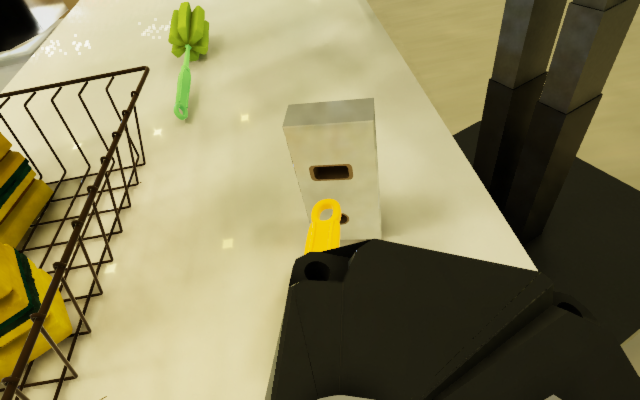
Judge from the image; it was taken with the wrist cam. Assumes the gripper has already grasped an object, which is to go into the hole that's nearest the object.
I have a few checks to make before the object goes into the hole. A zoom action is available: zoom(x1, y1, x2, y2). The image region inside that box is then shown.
zoom(280, 160, 390, 270)
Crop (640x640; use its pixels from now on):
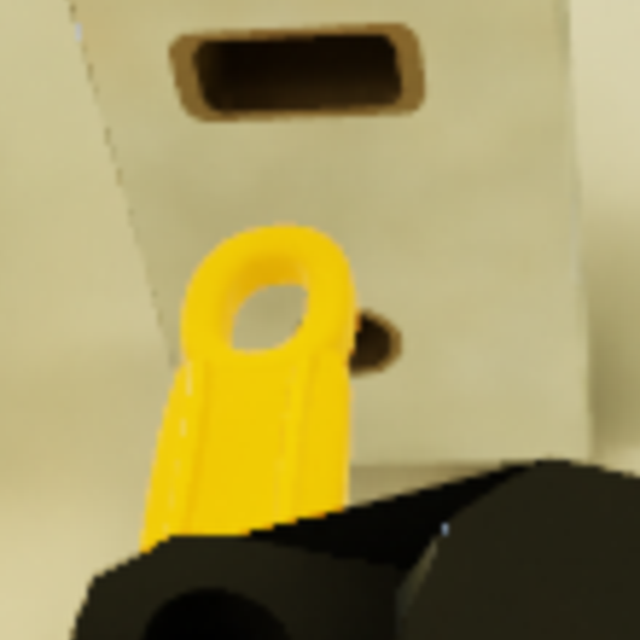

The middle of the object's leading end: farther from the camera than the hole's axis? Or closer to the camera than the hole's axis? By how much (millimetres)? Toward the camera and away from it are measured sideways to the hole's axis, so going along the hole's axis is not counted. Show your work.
Leading end at (278, 241), hole at (297, 74)
Gap along the axis ≈ 21.1 mm
Pushed straight in, it lands at (295, 102)
Its miss has a component of 28.7 px farther from the camera
Scale that way ≈ 6.37 px/mm
Offset = 28.7 / 6.37 = 4.5 mm
So: farther, 4.5 mm

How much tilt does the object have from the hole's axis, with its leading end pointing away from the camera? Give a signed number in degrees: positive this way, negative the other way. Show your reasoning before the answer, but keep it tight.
If it were straight, the object would be seen about 48° from end-on
It's seen about 42° from end-on
Its rear end leans 48 - 42 = 6° closer to the camera, so its leading end points farther from the camera
So: 6

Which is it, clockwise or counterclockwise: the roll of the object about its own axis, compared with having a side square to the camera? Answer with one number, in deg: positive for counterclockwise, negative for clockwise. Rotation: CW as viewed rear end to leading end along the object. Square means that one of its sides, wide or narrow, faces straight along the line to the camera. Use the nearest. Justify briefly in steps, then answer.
Across its leading end, its midline runs from (234, 245) to (323, 236)
Square to the camera, that would run from (233, 235) to (324, 246)
So it's rolled about 17° counterclockwise
So: 17

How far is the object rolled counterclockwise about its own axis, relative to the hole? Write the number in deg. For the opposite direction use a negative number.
4

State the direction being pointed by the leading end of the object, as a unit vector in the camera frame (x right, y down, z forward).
[0.10, -0.66, 0.75]

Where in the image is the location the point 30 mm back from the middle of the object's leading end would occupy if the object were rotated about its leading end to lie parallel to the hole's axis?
(252, 468)

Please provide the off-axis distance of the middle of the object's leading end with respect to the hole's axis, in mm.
4.5 mm
